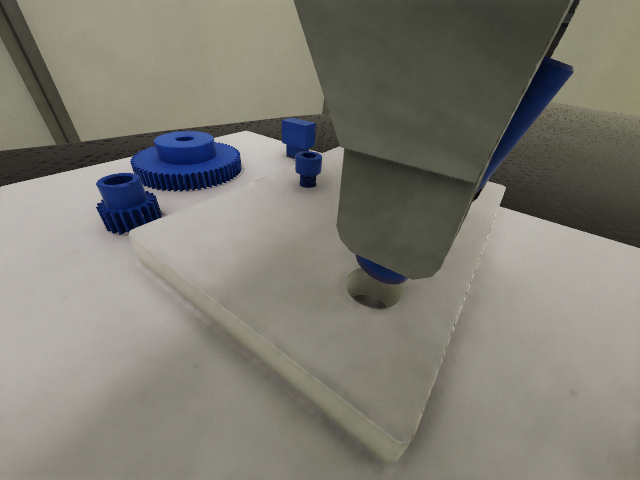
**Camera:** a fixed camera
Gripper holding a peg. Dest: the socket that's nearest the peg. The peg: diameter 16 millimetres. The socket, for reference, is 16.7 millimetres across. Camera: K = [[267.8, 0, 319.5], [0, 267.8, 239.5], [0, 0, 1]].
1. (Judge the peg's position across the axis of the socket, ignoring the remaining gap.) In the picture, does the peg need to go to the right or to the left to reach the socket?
It needs to go to the left.
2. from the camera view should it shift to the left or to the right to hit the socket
to the left
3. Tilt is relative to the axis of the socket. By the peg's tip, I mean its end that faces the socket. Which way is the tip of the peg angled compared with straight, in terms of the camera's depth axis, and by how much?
Away from the camera, 4°
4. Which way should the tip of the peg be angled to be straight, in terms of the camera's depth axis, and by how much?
Toward the camera, 4°
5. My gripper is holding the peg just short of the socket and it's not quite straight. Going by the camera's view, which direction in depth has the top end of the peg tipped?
Toward the camera
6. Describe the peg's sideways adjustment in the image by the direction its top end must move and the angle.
Left, 13°
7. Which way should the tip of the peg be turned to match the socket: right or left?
Right
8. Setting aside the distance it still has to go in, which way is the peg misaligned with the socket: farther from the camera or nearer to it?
Nearer
